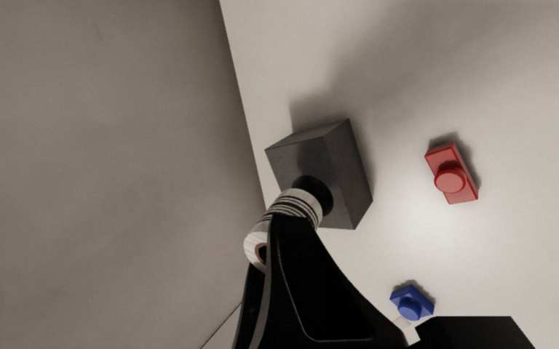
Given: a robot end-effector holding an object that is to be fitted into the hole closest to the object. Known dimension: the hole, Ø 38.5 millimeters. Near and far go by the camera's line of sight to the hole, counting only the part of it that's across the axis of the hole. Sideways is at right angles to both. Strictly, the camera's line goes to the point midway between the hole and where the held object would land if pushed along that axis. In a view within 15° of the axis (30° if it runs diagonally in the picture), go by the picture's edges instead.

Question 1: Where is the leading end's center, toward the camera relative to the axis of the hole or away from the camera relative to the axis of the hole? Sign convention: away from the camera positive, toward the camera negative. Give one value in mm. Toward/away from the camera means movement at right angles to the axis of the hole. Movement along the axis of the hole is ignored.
-9.8
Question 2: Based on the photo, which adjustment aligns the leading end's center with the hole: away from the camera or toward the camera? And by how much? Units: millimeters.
away, 9.8 mm
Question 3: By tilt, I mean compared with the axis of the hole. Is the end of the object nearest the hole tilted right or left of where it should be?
left
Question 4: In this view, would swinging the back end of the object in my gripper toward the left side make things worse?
No
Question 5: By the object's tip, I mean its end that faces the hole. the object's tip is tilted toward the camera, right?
no
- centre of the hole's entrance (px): [311, 196]
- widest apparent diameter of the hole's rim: 48 px
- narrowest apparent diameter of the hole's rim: 34 px
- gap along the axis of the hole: 27.7 mm
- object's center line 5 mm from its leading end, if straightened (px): [295, 213]
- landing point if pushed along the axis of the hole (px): [317, 190]
